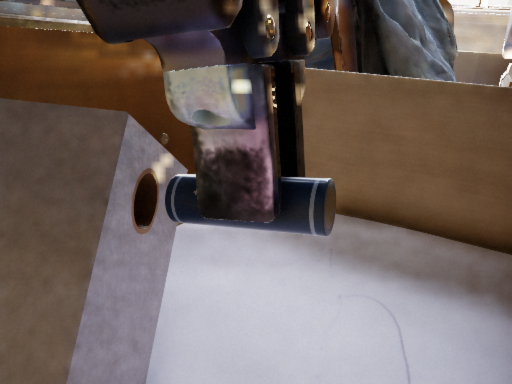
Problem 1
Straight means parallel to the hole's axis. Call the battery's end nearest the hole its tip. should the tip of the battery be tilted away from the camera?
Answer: no

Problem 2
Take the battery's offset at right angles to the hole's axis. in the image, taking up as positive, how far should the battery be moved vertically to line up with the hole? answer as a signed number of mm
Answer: -2 mm

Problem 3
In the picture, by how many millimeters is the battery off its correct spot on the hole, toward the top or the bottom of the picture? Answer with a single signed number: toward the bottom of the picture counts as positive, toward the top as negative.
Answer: -2 mm

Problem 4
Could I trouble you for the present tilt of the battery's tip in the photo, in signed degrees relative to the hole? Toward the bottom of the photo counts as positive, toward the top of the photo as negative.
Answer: +3.2°

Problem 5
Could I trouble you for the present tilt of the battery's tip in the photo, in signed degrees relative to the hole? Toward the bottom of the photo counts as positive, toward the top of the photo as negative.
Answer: +3.2°

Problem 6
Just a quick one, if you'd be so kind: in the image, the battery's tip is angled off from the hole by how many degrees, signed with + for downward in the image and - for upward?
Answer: +3.2°
